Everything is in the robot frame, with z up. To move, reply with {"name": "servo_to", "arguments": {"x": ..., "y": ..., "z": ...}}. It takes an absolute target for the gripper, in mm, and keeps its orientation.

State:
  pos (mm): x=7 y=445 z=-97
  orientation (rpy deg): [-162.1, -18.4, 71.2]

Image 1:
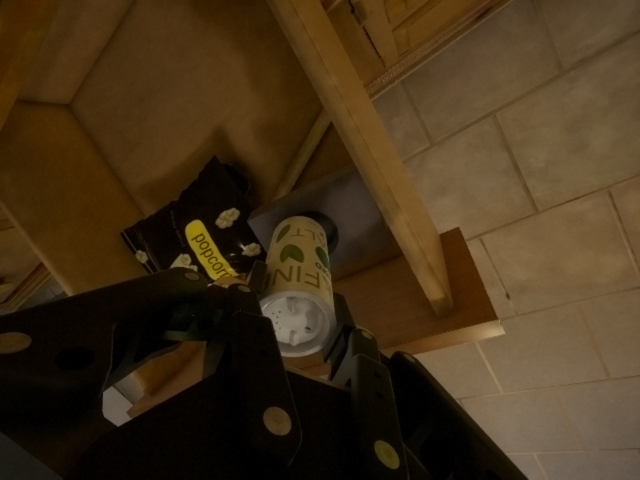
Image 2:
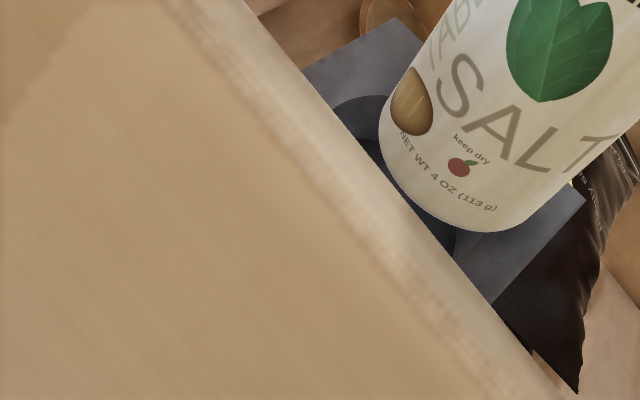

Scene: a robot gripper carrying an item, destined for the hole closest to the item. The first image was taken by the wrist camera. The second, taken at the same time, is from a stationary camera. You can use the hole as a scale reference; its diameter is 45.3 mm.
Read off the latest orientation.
[-162.1, -18.4, 71.2]
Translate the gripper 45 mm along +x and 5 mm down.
{"name": "servo_to", "arguments": {"x": 52, "y": 445, "z": -102}}
